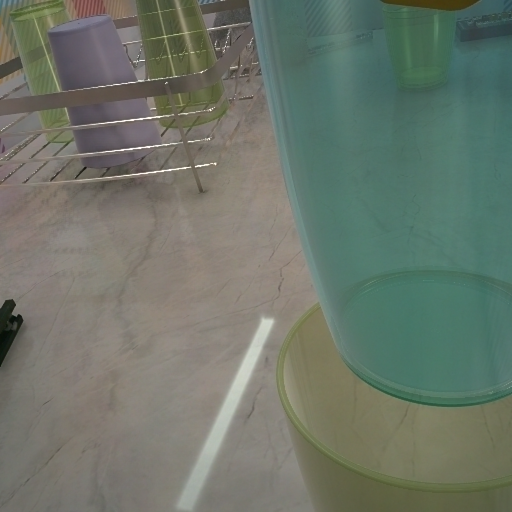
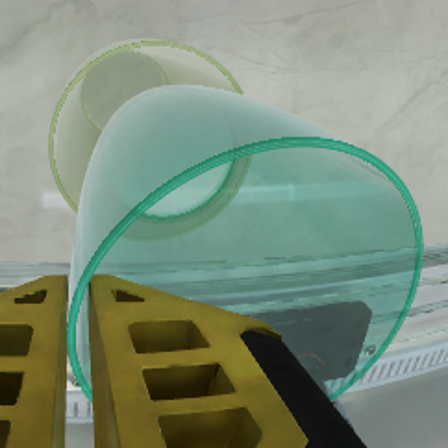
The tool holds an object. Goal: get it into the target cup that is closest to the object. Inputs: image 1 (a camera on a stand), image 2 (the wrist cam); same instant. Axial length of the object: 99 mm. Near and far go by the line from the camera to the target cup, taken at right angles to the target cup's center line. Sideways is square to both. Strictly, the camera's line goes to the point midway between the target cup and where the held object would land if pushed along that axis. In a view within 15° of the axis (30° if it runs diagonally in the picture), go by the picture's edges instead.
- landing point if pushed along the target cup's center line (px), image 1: (435, 343)
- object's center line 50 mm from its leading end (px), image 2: (203, 215)
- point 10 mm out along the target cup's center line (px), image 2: (159, 155)
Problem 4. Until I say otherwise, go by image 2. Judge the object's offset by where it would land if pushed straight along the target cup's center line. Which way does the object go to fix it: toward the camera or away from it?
Toward the camera, 3.8 mm.
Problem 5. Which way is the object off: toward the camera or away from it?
Away from the camera, 3.8 mm.
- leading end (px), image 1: (434, 335)
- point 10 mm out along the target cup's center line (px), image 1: (426, 325)
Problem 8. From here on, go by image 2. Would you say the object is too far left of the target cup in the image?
No
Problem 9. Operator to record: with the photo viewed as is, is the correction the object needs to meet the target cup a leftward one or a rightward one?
Leftward
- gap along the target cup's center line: 2.9 mm
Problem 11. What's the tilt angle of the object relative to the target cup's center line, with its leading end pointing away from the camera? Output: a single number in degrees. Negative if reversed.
-3
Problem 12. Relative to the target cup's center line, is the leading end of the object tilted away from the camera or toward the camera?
toward
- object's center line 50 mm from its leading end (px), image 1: (442, 155)
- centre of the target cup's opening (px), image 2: (154, 147)
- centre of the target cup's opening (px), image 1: (427, 355)
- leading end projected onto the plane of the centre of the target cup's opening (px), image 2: (166, 151)
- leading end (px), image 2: (168, 153)
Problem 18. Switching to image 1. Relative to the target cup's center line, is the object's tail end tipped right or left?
right
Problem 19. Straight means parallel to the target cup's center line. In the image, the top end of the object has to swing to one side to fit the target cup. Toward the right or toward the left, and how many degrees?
Toward the left, 3°
